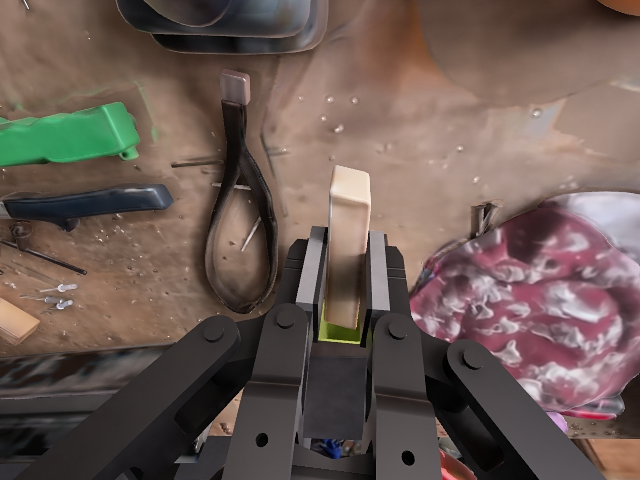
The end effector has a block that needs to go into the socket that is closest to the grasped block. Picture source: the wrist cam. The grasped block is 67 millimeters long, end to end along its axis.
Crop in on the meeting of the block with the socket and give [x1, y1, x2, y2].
[180, 160, 430, 410]
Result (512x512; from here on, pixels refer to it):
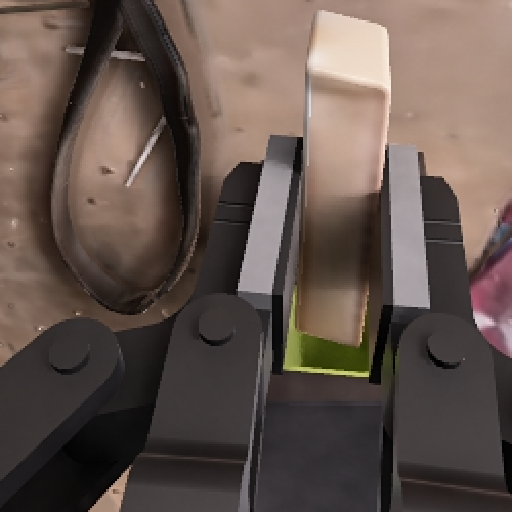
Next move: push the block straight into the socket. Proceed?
Not yet. Swing the block's tail end 8 degrees left and 11 degrees away from the camera, pivoting on its leading end. Then slide it straight in.
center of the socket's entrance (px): [327, 326]
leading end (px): [330, 309]
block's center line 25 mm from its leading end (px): [338, 229]
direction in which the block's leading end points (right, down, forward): [-0.02, 0.77, 0.64]
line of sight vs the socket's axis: 47 degrees
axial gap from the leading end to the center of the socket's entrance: 3.2 mm
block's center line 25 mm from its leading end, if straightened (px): [320, 216]
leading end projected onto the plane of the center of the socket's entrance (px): [331, 320]
